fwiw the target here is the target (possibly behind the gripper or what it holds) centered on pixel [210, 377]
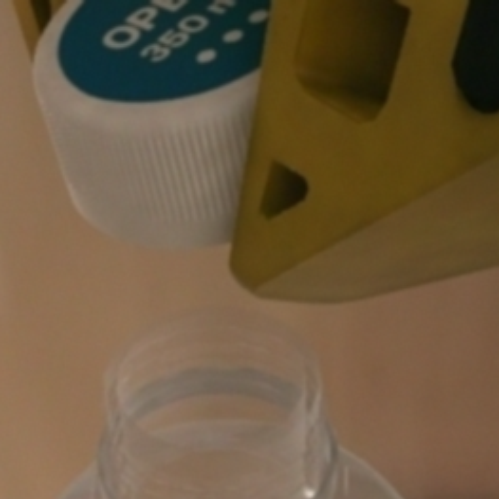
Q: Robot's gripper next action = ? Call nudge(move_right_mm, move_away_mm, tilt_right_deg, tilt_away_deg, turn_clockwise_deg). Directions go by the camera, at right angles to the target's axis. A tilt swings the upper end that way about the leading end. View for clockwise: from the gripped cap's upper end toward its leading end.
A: nudge(-1.8, -2.6, 8, 3, 0)
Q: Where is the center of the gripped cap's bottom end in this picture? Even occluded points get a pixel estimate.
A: (213, 144)
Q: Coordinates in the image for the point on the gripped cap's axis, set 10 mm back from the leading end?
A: (193, 60)
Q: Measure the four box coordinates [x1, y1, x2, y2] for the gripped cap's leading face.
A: [69, 50, 370, 250]
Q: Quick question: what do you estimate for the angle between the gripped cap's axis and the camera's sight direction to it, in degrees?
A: 53°
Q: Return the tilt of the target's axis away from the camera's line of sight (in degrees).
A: 44°
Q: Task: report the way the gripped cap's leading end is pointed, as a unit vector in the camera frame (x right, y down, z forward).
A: [0.31, 0.60, 0.74]
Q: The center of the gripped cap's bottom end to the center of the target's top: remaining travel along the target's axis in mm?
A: 30.8 mm
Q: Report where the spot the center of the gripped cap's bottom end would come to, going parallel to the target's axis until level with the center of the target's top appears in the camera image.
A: (224, 360)
